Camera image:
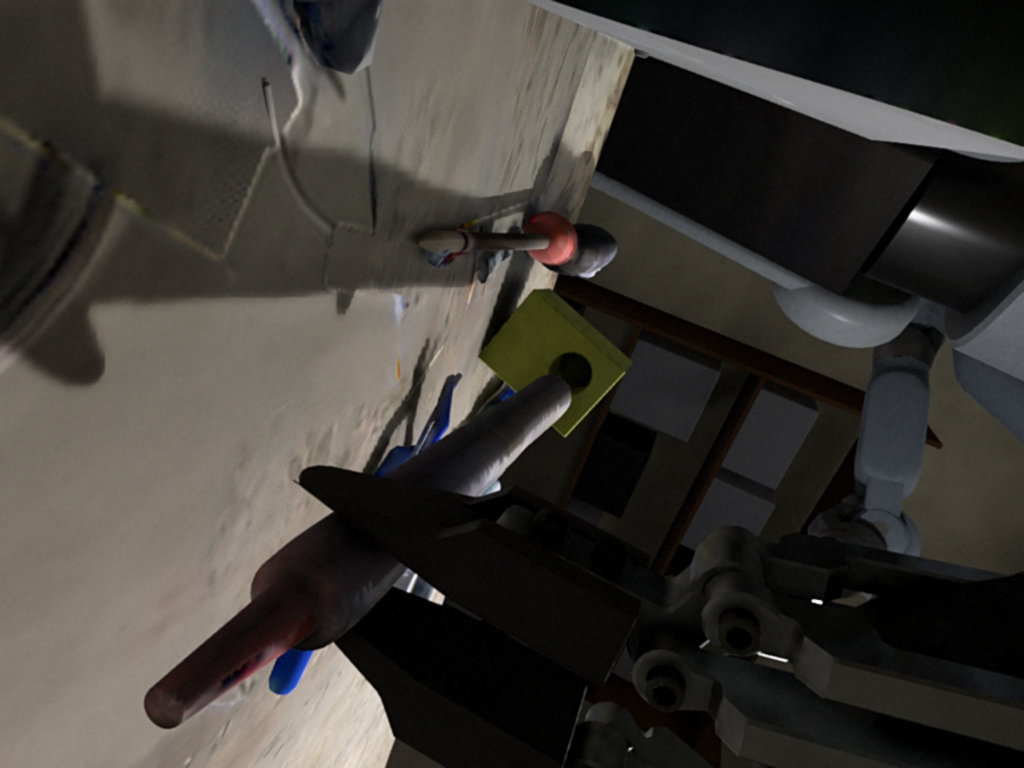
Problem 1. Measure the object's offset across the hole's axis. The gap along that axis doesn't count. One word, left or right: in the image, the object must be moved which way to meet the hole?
right
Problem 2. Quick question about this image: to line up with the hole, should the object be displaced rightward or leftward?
It should be displaced rightward.
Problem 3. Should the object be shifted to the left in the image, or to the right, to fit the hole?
It should be shifted to the right.
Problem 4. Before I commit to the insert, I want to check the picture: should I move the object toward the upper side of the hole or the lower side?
Move it toward the upper side in the picture.
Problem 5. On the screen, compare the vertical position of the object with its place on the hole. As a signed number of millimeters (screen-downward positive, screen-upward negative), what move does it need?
-4 mm
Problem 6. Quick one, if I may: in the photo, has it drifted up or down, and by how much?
Down, 4 mm
